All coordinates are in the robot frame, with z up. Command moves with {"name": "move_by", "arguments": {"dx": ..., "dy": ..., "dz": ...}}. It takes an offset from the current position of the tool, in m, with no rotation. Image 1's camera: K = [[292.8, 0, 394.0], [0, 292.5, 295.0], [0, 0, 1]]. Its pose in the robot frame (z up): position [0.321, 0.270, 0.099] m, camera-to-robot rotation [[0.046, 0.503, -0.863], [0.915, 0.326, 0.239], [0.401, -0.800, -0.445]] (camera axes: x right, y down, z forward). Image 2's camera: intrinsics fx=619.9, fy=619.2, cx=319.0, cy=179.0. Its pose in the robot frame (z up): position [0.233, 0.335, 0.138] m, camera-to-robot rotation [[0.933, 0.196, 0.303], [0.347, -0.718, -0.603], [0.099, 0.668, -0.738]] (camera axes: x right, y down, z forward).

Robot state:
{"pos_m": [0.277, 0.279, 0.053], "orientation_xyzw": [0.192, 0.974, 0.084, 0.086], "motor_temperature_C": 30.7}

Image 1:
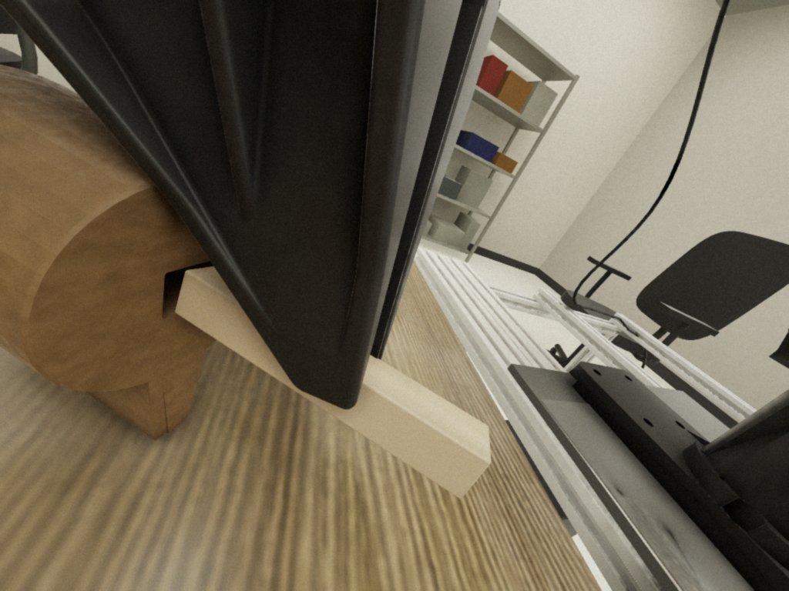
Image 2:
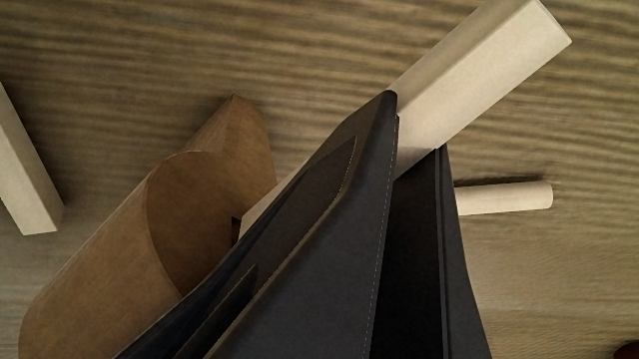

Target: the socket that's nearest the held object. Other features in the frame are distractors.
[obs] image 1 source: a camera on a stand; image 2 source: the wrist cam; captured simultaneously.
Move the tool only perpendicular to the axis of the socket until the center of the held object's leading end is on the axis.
{"name": "move_by", "arguments": {"dx": 0.001, "dy": 0.000, "dz": -0.001}}
